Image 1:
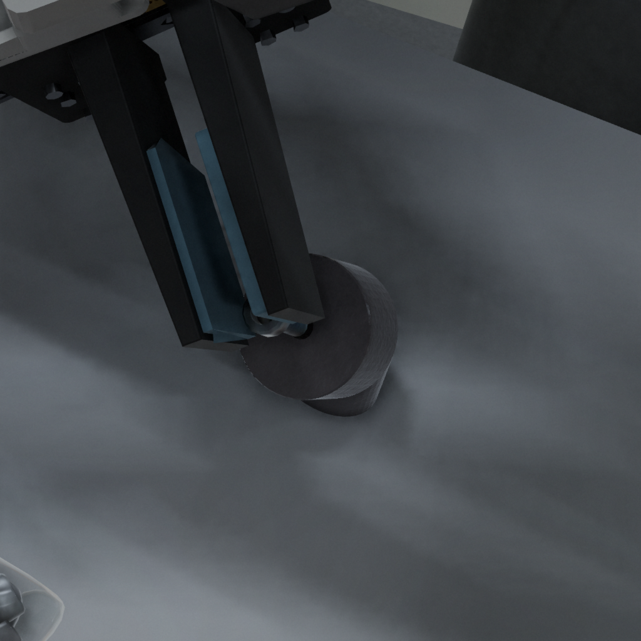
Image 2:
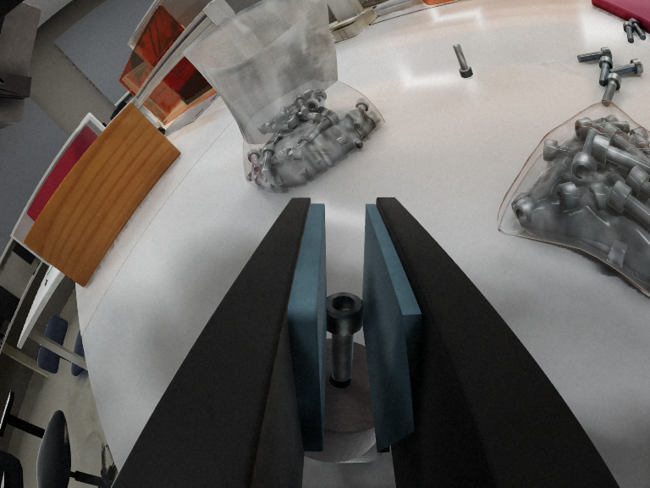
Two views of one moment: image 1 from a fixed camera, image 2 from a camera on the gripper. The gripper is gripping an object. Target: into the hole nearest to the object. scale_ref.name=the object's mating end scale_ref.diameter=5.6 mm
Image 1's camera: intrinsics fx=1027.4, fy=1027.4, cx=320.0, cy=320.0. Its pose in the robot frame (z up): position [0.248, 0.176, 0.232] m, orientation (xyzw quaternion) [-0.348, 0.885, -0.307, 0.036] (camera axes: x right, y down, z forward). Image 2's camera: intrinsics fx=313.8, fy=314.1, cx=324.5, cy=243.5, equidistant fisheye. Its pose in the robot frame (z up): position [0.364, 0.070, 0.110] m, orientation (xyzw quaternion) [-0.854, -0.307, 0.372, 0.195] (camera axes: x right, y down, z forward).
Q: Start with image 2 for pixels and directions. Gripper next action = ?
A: Swing the object's rear end 9° right and 3° away from the camera, pivoting on its leading end. Then push it straight in.

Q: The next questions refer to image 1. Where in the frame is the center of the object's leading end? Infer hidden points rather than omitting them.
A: (296,325)

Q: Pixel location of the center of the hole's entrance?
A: (301,326)

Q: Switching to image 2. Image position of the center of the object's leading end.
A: (341,375)

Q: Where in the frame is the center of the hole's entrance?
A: (340,379)

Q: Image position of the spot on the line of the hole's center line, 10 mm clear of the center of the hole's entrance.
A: (346,356)

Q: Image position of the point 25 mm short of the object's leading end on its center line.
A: (343,306)

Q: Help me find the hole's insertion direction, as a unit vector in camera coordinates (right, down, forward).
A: [-0.14, 0.88, 0.45]

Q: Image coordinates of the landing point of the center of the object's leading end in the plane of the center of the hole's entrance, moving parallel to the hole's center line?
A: (340,380)

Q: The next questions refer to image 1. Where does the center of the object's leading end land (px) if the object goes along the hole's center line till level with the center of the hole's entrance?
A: (300,325)
